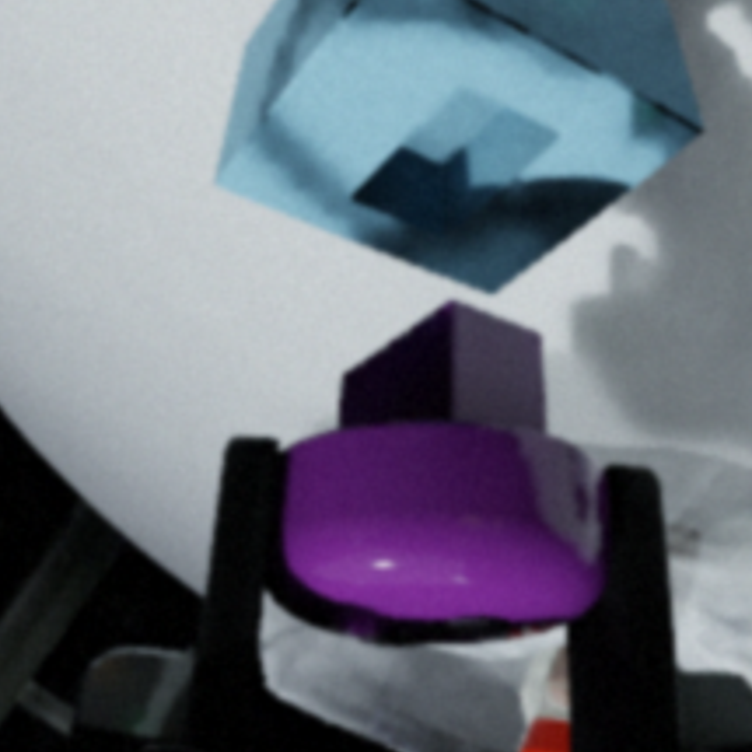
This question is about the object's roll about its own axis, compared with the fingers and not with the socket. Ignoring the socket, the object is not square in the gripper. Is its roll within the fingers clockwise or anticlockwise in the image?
Clockwise
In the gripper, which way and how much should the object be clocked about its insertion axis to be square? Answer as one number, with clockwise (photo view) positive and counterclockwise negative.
-24°
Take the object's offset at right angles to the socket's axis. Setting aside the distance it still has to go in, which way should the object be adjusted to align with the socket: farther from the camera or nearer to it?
Nearer
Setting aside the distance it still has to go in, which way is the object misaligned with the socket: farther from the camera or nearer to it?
Farther
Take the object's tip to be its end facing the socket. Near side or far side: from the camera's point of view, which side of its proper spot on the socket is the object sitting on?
Far side
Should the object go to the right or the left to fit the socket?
It should go to the right.
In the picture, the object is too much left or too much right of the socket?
Too much left
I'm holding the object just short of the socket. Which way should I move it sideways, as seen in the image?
Right.
